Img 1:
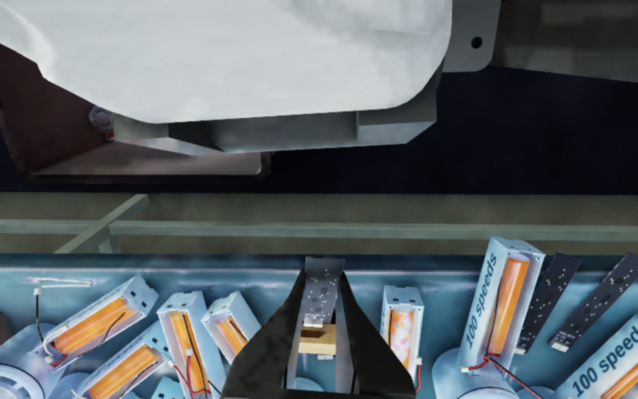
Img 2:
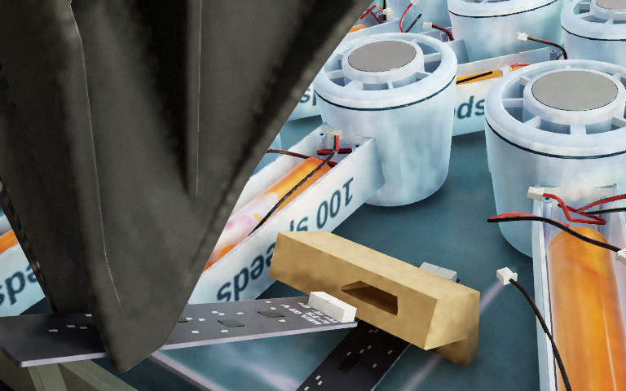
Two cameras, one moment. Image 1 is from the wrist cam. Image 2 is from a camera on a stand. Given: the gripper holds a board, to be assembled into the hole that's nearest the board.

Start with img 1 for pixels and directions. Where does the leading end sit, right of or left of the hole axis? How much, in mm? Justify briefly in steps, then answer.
Leading end at (316, 324), hole at (312, 334)
Gap along the axis ≈ 13.0 mm
Pushed straight in, it lands at (316, 330)
Its miss has a component of 4.0 px right
Scale that way ≈ 1.35 px/mm
Offset = 4.0 / 1.35 = 3.0 mm
Final answer: right, 3.0 mm
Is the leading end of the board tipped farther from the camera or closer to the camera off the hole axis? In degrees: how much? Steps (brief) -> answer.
Leading end at (316, 324)
50 mm back along its center line: (320, 296)
If it were straight, that would be at (313, 294)
The difference has a component of 2.0 px closer to the camera
At about 1.57 px/mm, that's 2.0 / 1.57 = 1.3 mm
Its back end leans asin(1.3 / 50) = 1° that way, so its leading end points farther from the camera
Final answer: farther, 1°
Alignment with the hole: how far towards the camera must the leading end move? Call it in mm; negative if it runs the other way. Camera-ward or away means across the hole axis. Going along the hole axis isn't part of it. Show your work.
Img 1: leading end at (316, 324), hole at (312, 334)
Img 2: leading end at (334, 304), hole at (369, 294)
Let g be the gap along the axis, d the offset away from img 1's camera, and s the offset to the right in img 1
s ≈ 2.9 mm
In img 1 it looks 6.3 mm out along the axis: 0.31 g + 0.95 d - 0.02 s = 6.3
In img 2 it looks 10.3 mm out along the axis: 0.56 g + 0.26 d + 0.79 s = 10.3
Solving: g = 13.2 mm, d = 2.4 mm
Final answer: 2.4
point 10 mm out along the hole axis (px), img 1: (312, 329)
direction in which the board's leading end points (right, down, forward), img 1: [-0.06, 0.61, 0.79]
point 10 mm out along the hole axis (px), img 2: (349, 297)
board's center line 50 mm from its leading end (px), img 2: (190, 316)
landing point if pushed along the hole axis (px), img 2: (360, 300)
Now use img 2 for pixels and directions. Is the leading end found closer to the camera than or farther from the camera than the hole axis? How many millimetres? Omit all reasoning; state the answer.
farther, 3.6 mm
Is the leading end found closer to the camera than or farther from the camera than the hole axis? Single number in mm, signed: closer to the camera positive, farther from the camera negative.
-3.6
